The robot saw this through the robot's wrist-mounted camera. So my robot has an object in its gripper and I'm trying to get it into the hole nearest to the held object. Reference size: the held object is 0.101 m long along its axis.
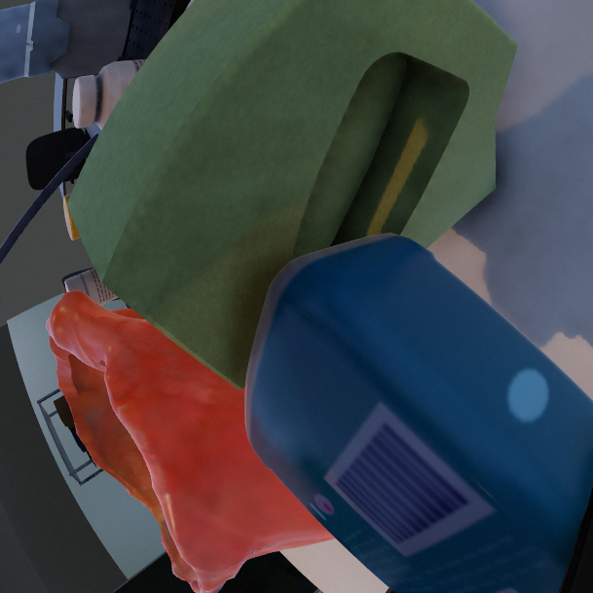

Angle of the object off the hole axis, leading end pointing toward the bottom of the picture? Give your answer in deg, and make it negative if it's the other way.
-1
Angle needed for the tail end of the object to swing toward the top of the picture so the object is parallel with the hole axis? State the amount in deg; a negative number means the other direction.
1
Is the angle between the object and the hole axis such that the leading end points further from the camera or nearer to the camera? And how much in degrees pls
1° further
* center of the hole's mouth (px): [372, 205]
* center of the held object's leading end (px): [302, 341]
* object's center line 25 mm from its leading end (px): [385, 424]
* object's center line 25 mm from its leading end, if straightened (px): [386, 422]
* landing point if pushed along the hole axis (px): [279, 318]
